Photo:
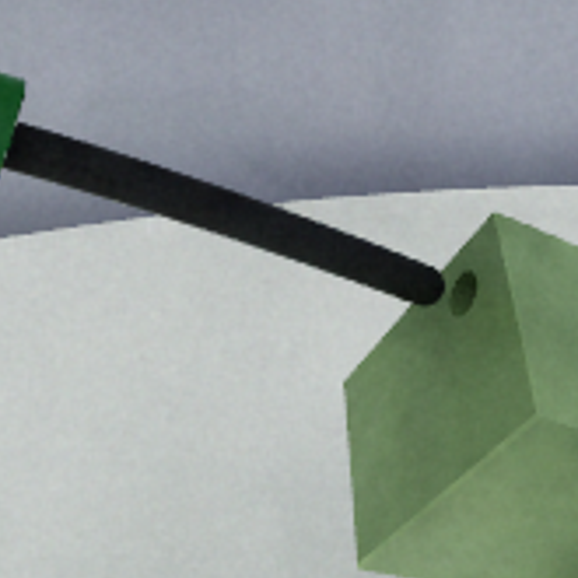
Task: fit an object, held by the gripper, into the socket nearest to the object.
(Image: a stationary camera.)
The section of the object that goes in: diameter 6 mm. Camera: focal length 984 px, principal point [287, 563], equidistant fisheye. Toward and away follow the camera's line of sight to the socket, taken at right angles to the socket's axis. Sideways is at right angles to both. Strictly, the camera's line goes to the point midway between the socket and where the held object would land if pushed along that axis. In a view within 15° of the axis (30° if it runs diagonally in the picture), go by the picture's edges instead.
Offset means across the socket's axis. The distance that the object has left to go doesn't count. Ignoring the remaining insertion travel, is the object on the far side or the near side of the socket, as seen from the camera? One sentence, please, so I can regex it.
It is on the far side.
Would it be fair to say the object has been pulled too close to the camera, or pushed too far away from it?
pushed
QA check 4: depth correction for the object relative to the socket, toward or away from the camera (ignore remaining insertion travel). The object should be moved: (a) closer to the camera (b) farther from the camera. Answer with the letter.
a
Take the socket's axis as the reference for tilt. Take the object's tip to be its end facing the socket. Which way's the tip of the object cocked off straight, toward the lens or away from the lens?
Away
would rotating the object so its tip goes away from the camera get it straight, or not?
no
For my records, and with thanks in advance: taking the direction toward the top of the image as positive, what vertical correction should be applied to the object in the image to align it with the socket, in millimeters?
+1 mm
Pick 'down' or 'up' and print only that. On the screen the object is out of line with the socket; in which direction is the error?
down
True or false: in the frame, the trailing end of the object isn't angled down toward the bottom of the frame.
True
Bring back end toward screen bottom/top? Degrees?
Toward screen bottom, 3°
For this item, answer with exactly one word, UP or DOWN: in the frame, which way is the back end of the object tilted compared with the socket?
UP
